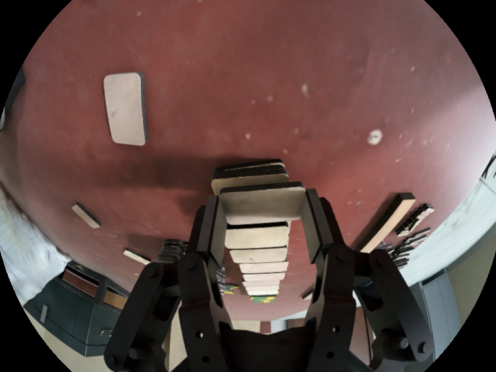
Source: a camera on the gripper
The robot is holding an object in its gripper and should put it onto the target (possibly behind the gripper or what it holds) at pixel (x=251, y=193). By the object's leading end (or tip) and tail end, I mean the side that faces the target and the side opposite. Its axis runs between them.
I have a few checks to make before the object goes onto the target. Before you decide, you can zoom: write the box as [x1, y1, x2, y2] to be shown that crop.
[180, 60, 360, 240]
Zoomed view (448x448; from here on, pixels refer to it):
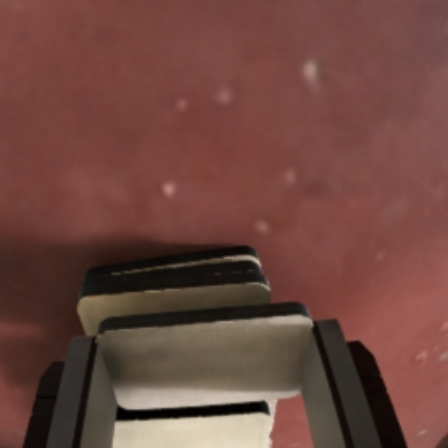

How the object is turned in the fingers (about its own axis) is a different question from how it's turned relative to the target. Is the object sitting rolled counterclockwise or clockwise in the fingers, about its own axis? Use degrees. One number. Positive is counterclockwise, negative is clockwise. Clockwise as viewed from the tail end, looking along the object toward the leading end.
1

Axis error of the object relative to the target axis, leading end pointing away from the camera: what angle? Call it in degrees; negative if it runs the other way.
1

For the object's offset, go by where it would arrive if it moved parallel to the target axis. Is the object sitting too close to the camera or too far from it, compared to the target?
Too close

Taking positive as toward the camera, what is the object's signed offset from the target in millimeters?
+2.0 mm
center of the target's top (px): [176, 332]
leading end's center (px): [206, 353]
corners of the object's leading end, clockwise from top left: [94, 317], [309, 299], [299, 382], [120, 396]
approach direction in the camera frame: [0.02, -0.68, 0.73]
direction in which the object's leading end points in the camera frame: [0.02, -0.66, 0.75]
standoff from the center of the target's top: 9.3 mm
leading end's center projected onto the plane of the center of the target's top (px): [204, 326]
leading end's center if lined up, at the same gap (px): [176, 359]
